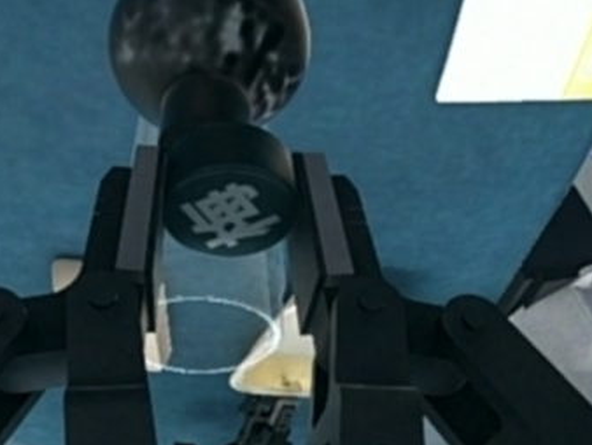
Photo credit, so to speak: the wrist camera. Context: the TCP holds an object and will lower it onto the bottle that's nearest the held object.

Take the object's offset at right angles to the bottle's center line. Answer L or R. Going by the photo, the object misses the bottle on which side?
R

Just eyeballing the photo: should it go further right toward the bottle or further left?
It should go further left.

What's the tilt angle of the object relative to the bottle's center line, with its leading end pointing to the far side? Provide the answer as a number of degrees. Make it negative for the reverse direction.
2

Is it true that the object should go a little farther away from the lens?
Yes

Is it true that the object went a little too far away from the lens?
No

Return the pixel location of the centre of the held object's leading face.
[228, 171]

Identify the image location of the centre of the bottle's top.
[205, 152]

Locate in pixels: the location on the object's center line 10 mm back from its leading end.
[229, 201]

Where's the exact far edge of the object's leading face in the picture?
[227, 214]

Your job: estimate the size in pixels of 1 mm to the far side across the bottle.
3.0

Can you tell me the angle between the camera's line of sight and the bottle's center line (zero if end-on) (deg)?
42

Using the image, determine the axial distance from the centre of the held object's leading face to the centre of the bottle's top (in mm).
8.6

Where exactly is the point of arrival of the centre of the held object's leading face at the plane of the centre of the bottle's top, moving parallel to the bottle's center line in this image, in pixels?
[227, 146]

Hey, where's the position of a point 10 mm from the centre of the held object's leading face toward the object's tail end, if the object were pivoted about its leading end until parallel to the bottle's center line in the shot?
[229, 202]
